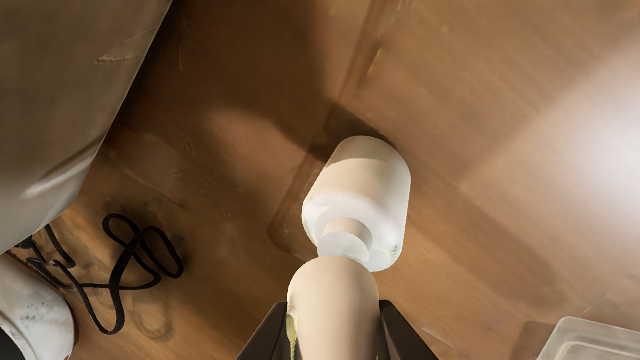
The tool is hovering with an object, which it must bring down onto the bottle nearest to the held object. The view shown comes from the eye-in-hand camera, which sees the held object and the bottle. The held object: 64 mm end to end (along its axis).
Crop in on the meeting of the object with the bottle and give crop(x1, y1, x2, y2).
crop(230, 160, 430, 360)
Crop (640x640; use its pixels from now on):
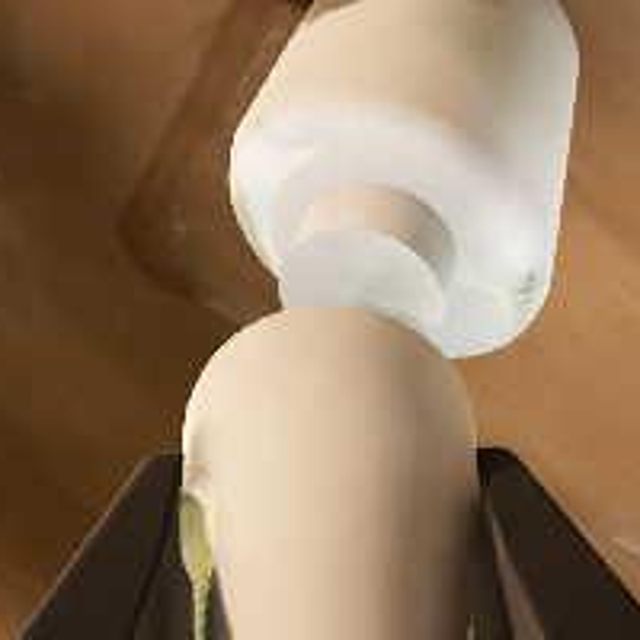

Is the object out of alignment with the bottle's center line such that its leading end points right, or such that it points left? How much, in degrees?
11° left

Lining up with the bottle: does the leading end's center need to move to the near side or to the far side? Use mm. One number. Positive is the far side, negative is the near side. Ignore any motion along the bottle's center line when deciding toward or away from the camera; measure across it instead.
-2.4

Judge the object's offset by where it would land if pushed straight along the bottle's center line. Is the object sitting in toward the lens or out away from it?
out
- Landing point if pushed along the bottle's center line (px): [365, 322]

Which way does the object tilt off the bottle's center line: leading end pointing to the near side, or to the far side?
Far side

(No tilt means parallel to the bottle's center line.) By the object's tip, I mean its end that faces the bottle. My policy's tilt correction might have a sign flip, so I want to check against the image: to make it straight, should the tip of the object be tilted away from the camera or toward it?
The tip should be tilted toward the camera.
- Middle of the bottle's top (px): [360, 298]
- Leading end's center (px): [329, 424]

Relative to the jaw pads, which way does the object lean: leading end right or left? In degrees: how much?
1° right
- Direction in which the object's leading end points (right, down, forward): [0.03, -0.34, 0.94]
